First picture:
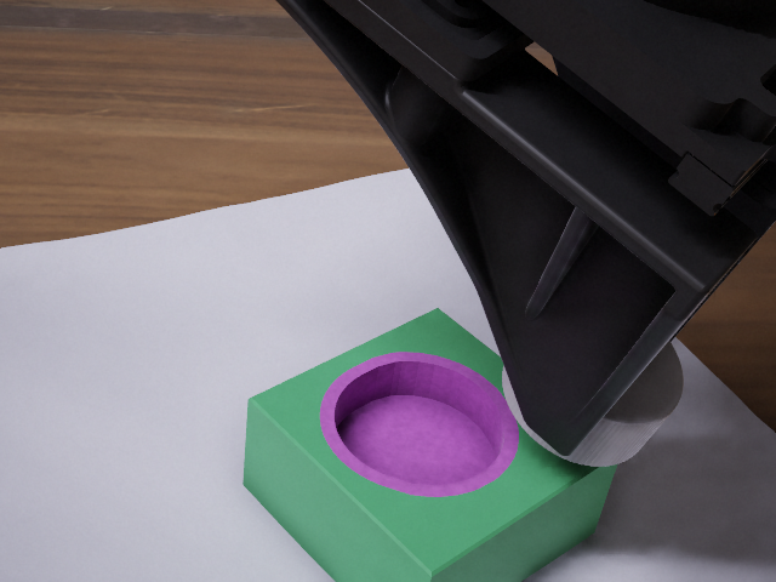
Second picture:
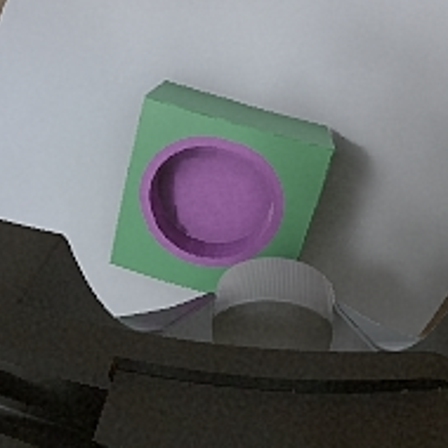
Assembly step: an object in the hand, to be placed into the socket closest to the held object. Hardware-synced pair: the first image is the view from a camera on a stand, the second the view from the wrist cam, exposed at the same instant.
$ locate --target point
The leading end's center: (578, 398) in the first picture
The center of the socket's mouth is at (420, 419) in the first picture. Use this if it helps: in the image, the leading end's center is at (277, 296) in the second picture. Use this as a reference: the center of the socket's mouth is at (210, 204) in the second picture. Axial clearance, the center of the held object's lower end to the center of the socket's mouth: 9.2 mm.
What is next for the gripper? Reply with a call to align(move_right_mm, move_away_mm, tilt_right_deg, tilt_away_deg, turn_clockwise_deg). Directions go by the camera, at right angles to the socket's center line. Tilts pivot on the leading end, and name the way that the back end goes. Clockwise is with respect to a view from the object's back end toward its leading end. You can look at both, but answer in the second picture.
align(-25.2, -25.5, 0, -15, 0)
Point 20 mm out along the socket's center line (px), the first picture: (432, 355)
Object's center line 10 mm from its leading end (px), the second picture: (275, 319)
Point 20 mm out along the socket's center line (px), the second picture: (201, 231)
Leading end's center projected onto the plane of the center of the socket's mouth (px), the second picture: (277, 281)
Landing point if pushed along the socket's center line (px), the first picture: (570, 427)

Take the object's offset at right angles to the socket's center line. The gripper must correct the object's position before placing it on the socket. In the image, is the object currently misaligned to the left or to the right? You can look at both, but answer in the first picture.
To the right
